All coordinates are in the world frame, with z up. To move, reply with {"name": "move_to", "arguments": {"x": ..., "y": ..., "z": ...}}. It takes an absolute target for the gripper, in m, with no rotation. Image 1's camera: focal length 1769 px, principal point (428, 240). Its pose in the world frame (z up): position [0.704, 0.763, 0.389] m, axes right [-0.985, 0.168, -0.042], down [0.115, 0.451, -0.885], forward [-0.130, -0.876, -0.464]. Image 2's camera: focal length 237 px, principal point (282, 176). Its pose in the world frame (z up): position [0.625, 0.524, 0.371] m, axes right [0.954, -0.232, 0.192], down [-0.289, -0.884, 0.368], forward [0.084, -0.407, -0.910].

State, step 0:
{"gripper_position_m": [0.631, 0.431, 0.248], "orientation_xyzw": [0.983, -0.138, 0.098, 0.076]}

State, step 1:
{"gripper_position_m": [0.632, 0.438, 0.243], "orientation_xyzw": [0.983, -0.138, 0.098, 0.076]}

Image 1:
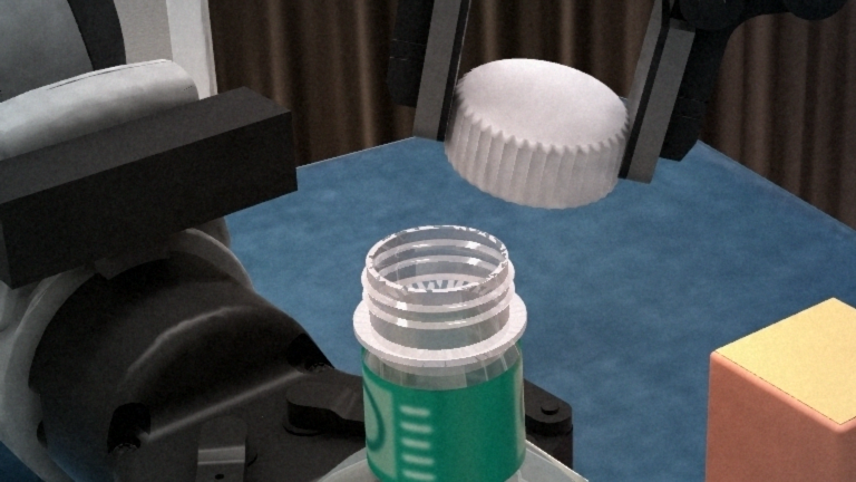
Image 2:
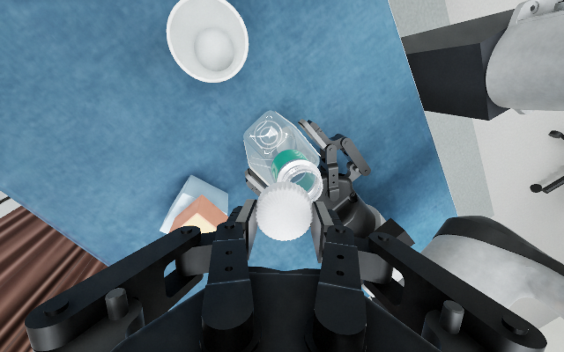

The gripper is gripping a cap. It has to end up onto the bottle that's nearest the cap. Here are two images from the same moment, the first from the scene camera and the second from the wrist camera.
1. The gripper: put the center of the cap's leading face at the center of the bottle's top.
{"name": "move_to", "arguments": {"x": 0.652, "y": 0.434, "z": 0.221}}
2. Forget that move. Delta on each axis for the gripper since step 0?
[0.001, 0.007, -0.005]
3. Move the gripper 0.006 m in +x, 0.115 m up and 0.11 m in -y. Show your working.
Now at [0.632, 0.438, 0.243]
Move by [0.006, -0.110, 0.115]
x: 0.632 + 0.006 = 0.638
y: 0.438 - 0.110 = 0.328
z: 0.243 + 0.115 = 0.358
=> {"name": "move_to", "arguments": {"x": 0.638, "y": 0.328, "z": 0.358}}
